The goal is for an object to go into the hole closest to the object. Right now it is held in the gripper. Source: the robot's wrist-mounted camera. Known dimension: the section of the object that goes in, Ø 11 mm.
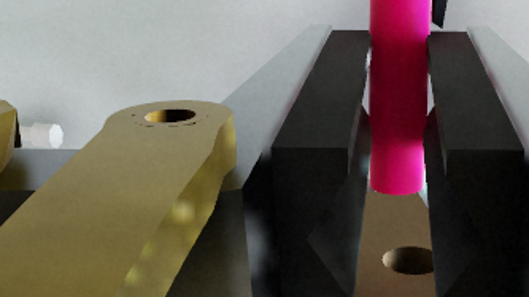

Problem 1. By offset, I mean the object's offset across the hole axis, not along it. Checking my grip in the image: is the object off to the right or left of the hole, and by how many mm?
Left, 4 mm
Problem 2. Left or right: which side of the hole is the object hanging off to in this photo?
left
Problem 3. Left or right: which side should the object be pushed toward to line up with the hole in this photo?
right
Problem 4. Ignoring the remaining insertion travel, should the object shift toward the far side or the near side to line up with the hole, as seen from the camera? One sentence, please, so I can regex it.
It should shift toward the near side.
